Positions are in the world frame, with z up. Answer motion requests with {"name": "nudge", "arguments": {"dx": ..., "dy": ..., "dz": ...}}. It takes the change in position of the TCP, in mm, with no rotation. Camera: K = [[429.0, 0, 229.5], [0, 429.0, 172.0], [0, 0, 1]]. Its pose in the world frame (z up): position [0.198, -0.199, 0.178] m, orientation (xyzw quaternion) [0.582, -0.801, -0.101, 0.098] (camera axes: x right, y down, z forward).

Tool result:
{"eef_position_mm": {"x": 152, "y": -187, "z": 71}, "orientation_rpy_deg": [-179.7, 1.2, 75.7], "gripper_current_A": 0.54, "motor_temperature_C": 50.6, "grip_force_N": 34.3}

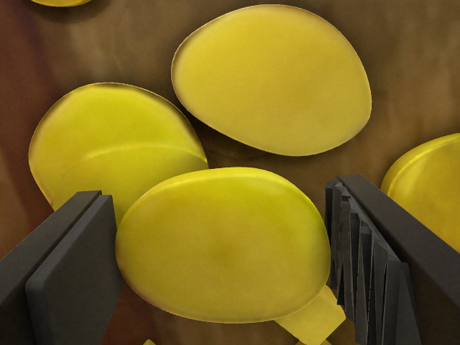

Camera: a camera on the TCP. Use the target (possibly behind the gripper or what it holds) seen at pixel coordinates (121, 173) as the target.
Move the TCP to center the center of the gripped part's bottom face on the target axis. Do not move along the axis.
{"name": "nudge", "arguments": {"dx": 22, "dy": 26, "dz": 0}}
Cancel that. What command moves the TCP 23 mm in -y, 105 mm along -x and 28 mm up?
{"name": "nudge", "arguments": {"dx": -105, "dy": -23, "dz": 28}}
